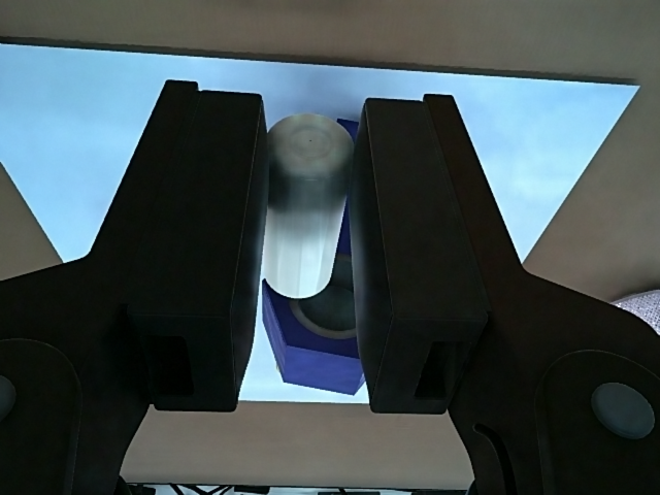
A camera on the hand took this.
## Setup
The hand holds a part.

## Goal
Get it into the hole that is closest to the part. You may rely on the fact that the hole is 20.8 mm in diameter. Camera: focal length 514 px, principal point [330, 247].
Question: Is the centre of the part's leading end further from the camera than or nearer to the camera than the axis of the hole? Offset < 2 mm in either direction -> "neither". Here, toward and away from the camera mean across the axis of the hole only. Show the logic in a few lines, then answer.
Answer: Leading end at [297, 269], hole at [337, 293]
Gap along the axis ≈ 14.9 mm
Pushed straight in, it lands at [294, 302]
Its miss has a component of 15.0 px nearer to the camera
Scale that way ≈ 3.48 px/mm
Offset = 15.0 / 3.48 = 4.3 mm
Final answer: nearer

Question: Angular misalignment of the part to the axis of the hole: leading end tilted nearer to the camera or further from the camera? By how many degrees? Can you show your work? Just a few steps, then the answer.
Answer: Leading end at [297, 269]
30 mm back along its center line: [306, 178]
If it were straight, that would be at [305, 176]
The difference has a component of 1.6 px nearer to the camera
At about 4.18 px/mm, that's 1.6 / 4.18 = 0.4 mm
Its tail end leans asin(0.4 / 30) = 1° that way, so its leading end points further from the camera
Final answer: further, 1°
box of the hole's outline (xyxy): [295, 259, 377, 330]
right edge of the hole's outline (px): [377, 299]
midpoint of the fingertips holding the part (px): [310, 145]
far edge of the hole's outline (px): [341, 259]
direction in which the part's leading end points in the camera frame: [-0.10, 0.57, 0.82]
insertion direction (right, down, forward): [-0.10, 0.58, 0.81]
